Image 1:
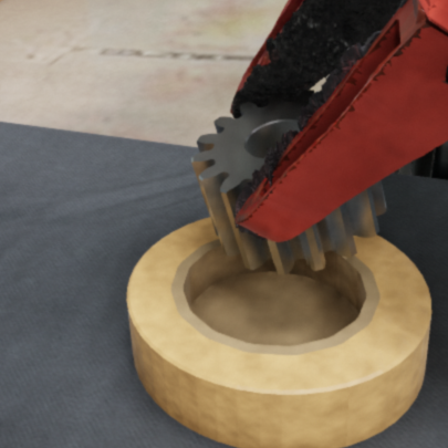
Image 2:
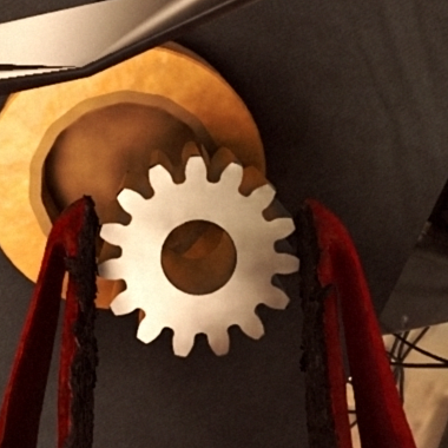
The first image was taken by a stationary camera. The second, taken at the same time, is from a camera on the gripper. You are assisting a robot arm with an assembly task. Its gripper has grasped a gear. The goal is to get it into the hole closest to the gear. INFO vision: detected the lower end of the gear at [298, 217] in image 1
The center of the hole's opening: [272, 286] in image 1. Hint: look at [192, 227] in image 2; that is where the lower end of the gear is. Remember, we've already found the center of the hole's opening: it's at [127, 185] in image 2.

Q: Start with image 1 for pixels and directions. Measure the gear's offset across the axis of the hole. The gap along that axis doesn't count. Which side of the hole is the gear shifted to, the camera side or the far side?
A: The far side, 16 mm.
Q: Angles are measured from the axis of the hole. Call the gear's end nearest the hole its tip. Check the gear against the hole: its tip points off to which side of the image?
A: Right
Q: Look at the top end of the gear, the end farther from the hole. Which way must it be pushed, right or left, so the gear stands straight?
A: Right
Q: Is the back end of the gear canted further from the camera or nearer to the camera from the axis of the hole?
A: nearer
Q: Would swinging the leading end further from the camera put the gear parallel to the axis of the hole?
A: no
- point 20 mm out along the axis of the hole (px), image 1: [271, 218]
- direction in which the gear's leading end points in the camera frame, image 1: [0.35, 0.78, 0.51]
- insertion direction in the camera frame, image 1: [0.13, 0.87, 0.48]
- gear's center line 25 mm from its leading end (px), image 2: [198, 257]
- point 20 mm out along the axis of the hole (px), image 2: [131, 219]
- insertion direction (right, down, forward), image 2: [-0.11, -0.26, 0.96]
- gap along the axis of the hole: 1.0 cm
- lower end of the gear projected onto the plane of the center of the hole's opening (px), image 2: [186, 210]
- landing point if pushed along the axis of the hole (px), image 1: [298, 249]
